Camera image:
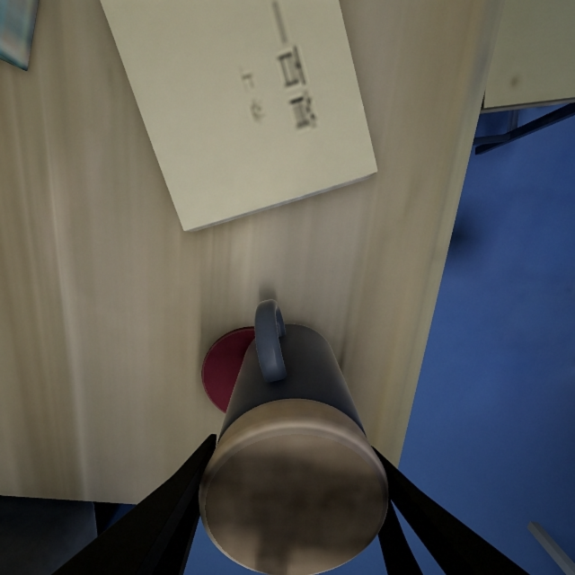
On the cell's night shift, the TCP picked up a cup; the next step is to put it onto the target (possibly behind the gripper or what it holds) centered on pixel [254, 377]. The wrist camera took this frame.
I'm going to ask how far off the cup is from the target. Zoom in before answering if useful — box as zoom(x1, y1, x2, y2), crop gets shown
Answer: zoom(140, 235, 480, 575)
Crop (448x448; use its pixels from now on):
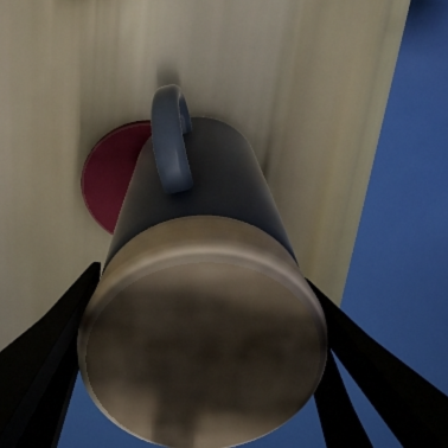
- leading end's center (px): (196, 173)
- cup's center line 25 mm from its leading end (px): (197, 197)
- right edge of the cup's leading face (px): (257, 178)
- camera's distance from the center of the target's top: 21.8 cm
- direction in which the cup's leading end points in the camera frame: [-0.02, -0.21, 0.98]
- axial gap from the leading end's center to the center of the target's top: 0.0018 m
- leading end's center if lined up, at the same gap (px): (150, 189)
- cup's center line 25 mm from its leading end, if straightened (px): (197, 197)
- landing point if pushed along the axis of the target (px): (196, 172)
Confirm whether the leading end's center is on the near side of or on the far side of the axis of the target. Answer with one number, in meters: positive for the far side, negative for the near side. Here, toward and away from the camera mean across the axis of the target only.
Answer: -0.0143
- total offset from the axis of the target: 0.0331 m
